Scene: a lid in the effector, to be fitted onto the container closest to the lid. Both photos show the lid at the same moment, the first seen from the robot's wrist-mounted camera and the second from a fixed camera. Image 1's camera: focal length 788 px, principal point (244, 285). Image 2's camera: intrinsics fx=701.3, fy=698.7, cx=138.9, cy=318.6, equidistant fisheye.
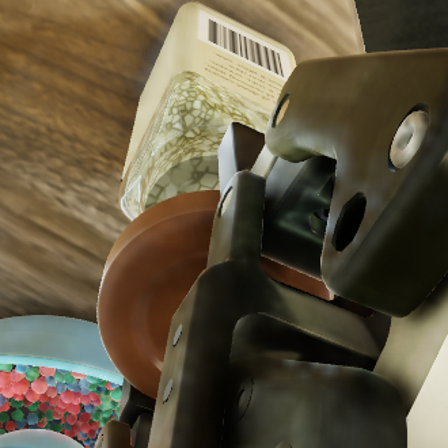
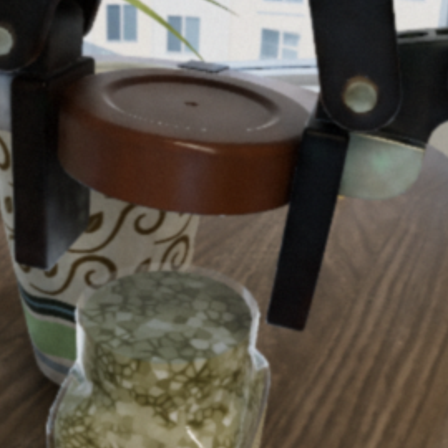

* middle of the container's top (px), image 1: (215, 224)
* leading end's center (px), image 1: (213, 292)
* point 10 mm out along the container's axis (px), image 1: (215, 246)
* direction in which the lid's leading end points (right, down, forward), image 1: [-0.06, -0.50, 0.87]
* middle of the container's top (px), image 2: (168, 307)
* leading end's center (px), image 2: (183, 161)
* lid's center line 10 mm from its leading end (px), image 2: (190, 108)
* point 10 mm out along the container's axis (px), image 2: (169, 263)
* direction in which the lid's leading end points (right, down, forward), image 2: [-0.09, 0.81, 0.58]
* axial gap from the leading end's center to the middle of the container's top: 31 mm
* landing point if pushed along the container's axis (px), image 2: (178, 305)
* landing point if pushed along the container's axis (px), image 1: (213, 216)

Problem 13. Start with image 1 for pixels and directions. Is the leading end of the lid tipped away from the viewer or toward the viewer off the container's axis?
away

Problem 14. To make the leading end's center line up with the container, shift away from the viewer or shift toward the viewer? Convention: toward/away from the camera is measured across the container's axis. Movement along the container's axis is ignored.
away

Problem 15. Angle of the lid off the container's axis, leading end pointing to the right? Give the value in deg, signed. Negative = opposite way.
-1
